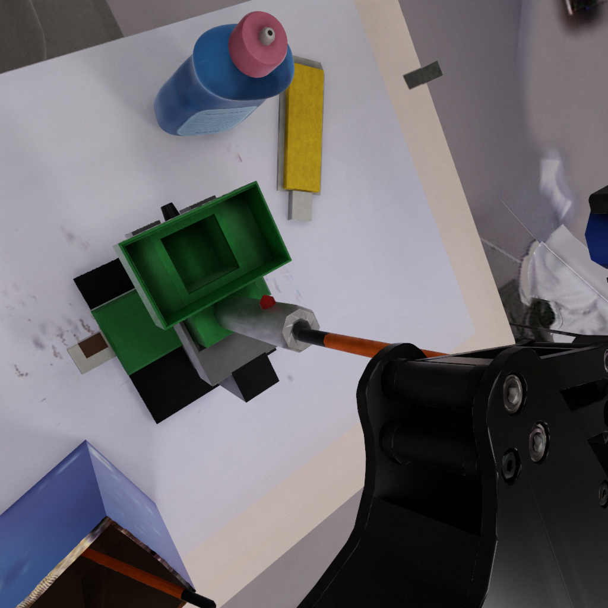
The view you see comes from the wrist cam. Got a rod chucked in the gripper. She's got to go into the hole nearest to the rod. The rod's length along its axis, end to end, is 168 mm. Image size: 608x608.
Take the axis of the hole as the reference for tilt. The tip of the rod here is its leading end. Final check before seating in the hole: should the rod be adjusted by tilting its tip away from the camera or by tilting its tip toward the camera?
It should be adjusted by tilting its tip 2° away from the camera.
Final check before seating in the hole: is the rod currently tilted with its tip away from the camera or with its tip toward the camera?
It is tilted with its tip 2° toward the camera.
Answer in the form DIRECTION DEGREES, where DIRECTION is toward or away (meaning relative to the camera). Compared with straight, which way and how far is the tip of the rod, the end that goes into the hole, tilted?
toward 2
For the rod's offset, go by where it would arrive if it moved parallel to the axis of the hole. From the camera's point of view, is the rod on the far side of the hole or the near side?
The near side
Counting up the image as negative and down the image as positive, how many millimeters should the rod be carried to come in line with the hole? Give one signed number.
-2.5 mm
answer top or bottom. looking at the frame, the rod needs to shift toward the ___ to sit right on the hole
top
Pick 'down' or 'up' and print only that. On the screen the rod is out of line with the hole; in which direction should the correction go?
up
